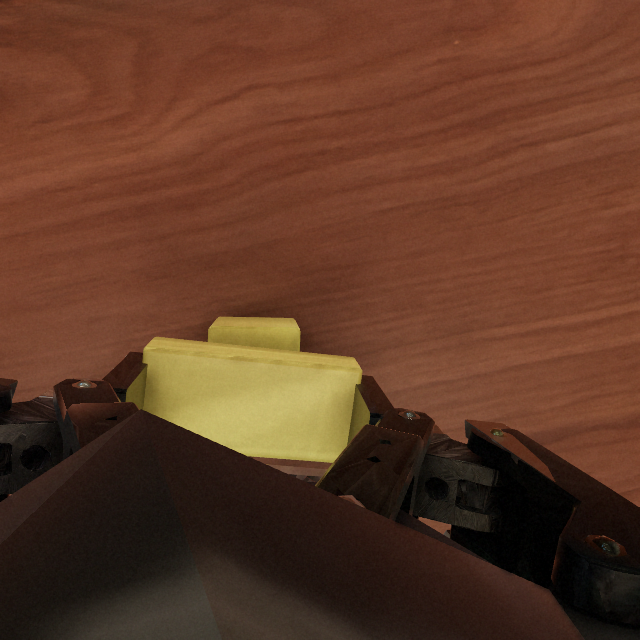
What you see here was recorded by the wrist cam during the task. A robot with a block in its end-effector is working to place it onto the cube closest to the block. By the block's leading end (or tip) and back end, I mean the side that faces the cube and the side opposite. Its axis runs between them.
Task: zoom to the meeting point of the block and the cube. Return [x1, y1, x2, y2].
[100, 150, 440, 490]
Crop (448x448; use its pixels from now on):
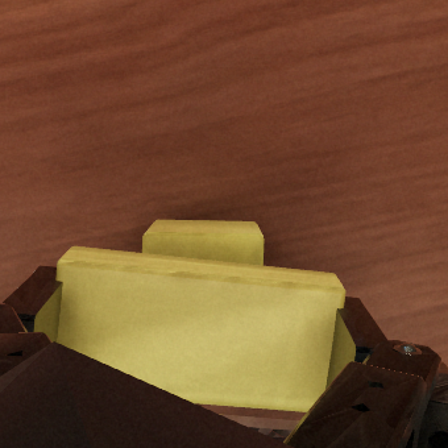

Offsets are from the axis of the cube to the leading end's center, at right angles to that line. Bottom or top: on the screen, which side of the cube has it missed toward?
bottom

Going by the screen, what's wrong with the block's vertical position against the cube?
It's low

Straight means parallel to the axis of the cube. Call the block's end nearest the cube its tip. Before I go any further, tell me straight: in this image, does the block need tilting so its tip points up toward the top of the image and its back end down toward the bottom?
No

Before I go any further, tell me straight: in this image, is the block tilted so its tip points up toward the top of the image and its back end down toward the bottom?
Yes

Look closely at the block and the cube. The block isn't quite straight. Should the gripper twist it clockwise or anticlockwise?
anticlockwise

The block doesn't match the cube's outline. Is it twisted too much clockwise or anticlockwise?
clockwise

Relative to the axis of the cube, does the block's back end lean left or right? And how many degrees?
0 degrees

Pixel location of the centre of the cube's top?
(201, 292)

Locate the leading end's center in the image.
(199, 319)

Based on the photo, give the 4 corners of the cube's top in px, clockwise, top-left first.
(138, 230), (264, 232), (261, 353), (137, 352)

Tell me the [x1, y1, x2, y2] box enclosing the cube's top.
[137, 230, 264, 353]

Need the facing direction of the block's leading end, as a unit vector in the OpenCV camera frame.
[-0.10, -0.17, 0.98]

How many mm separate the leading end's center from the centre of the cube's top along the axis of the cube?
Unclear from nearly end-on: roughly 0 to 15 mm. A side view would settle it.

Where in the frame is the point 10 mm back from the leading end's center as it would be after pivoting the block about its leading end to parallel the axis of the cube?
(198, 330)

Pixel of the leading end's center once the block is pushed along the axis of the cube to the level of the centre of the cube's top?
(199, 313)
